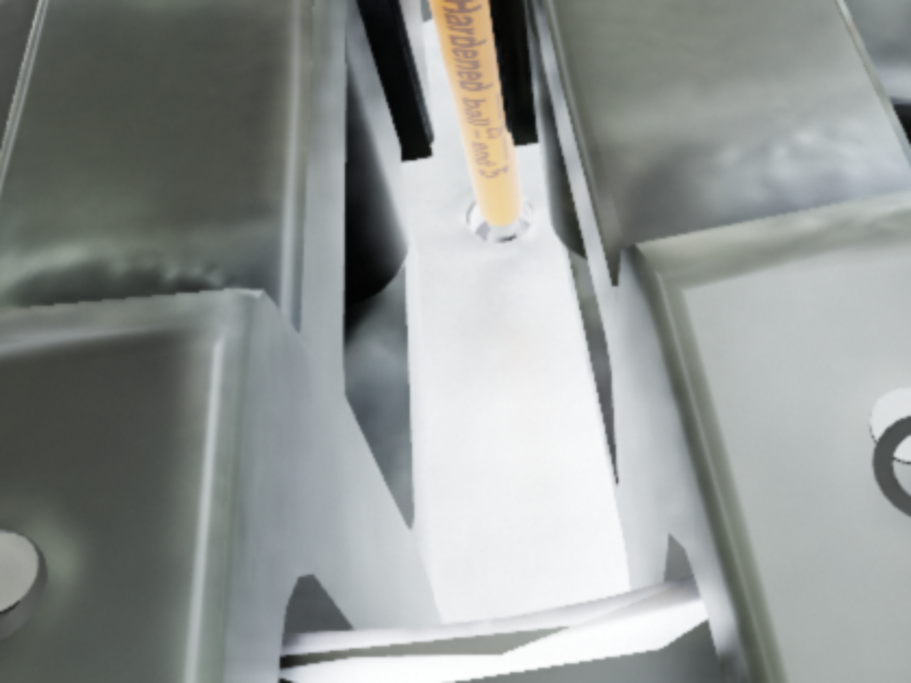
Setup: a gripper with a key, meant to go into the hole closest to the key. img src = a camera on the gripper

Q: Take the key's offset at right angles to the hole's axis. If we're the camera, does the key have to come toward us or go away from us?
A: away from us
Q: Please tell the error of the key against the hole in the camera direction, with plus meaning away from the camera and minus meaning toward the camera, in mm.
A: -7.4 mm
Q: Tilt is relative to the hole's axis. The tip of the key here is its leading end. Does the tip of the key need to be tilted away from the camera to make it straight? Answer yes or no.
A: no
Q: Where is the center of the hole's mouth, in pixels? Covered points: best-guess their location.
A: [500, 215]
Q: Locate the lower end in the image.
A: [504, 226]
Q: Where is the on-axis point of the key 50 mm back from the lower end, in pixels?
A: [482, 108]
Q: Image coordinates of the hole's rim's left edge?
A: [469, 220]
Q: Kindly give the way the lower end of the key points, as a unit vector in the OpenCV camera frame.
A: [0.00, 0.21, 0.98]
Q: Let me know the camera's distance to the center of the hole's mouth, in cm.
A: 20.4 cm
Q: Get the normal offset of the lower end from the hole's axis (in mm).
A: 7.4 mm
